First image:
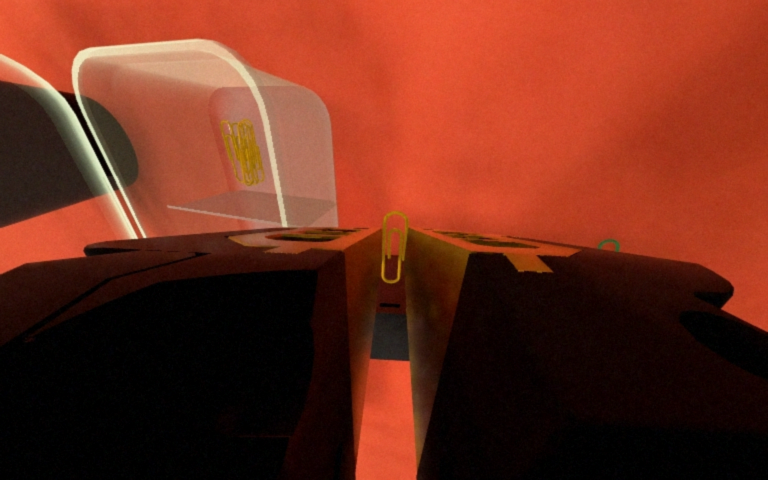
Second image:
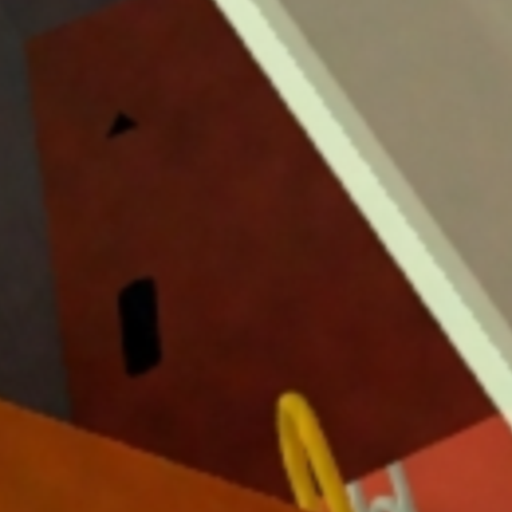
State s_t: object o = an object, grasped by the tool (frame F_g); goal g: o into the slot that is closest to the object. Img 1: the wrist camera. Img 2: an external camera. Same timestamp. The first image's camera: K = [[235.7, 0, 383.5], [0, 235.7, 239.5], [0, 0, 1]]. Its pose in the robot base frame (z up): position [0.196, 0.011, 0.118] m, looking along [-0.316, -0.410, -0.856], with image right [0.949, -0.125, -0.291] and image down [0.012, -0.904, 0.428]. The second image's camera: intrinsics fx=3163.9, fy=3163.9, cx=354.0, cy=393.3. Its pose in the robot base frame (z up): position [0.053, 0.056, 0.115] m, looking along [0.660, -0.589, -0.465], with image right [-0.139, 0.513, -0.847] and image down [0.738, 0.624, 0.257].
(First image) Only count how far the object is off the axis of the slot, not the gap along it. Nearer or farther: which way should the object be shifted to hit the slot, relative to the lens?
Nearer
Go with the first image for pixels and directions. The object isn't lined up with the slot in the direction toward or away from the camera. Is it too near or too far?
Too far
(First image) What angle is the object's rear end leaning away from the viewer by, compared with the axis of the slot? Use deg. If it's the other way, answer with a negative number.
-10
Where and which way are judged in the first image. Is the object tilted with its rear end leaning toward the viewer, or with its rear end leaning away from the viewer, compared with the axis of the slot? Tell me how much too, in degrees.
10 degrees toward
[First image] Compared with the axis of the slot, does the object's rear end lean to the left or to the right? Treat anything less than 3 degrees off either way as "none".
none
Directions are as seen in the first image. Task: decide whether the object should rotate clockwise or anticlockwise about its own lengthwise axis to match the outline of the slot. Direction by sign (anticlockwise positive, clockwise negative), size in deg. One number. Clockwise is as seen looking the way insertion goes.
+1
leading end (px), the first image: [390, 282]
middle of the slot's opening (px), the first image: [389, 305]
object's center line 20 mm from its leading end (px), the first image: [392, 245]
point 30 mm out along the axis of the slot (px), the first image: [391, 242]
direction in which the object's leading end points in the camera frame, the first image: [-0.02, 0.80, 0.60]
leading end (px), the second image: [284, 404]
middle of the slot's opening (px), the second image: [140, 327]
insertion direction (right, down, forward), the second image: [-0.49, -0.72, 0.49]
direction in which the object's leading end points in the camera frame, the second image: [-0.33, -0.79, 0.52]
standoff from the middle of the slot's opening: 8.4 mm
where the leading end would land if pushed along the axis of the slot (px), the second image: [211, 294]
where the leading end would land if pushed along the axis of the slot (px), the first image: [390, 298]
